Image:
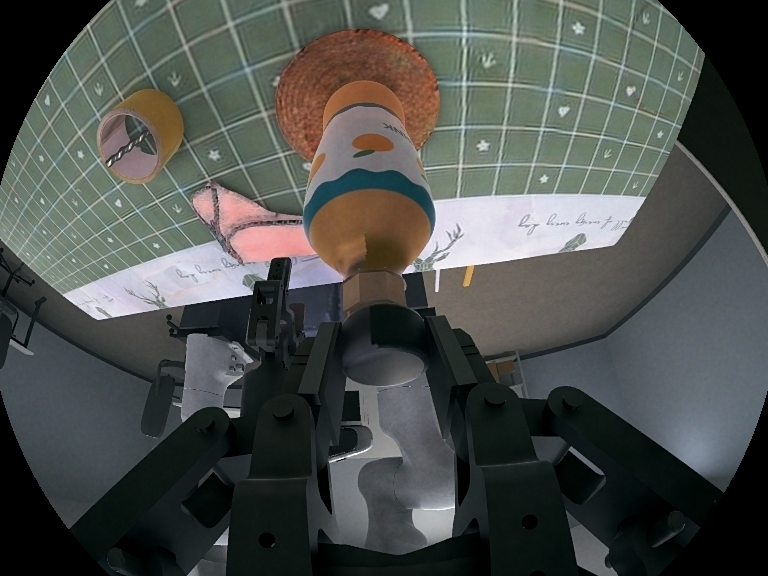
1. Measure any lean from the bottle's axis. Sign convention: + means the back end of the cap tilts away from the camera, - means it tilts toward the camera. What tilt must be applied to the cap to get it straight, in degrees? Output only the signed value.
+12.6
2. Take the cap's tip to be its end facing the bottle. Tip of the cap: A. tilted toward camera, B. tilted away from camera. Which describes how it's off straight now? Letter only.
B
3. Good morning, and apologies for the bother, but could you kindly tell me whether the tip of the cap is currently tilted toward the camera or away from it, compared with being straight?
Away
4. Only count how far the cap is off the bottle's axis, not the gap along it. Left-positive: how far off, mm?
-2.6 mm
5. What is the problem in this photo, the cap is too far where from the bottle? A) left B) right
B
